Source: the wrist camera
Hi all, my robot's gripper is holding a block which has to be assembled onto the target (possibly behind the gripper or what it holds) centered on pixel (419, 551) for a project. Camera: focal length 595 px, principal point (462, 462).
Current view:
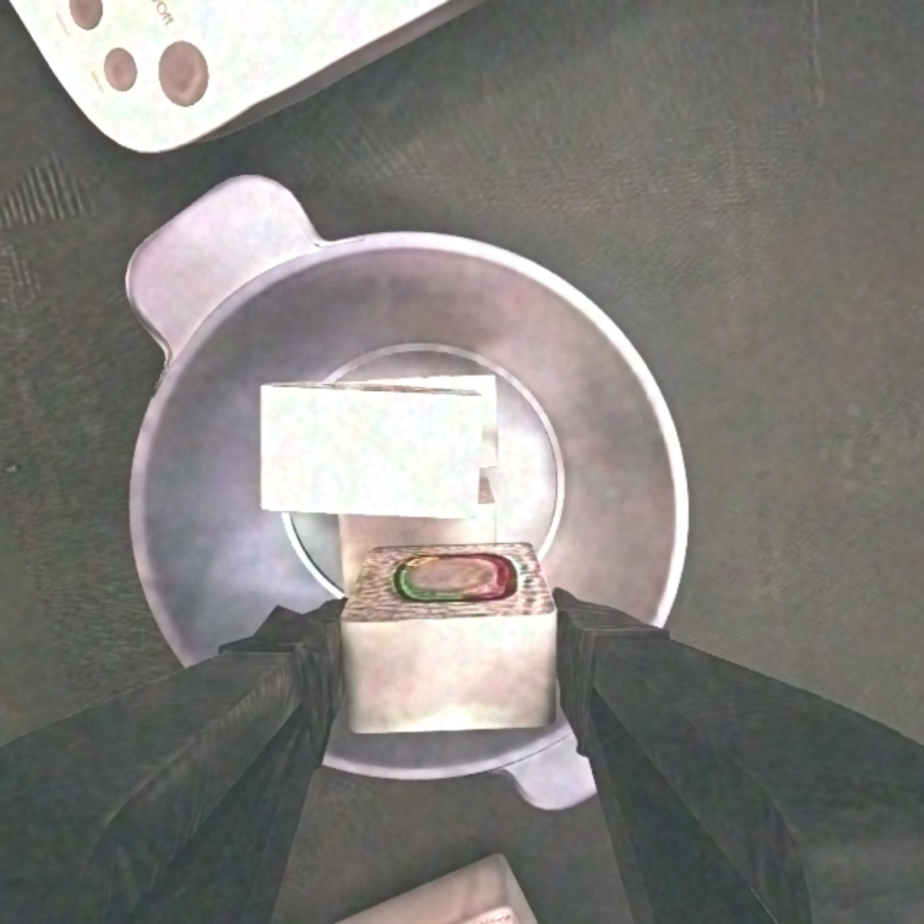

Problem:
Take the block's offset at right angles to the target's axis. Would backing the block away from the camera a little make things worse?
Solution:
Yes
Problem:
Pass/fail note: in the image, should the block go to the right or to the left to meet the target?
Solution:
To the left
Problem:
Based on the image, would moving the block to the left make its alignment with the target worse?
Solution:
No
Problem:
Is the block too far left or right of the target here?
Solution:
right
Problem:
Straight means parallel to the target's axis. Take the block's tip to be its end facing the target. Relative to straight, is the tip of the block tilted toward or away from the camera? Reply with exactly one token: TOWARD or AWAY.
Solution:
TOWARD
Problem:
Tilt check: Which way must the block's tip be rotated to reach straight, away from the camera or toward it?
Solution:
The tip must be rotated 4° away from the camera.
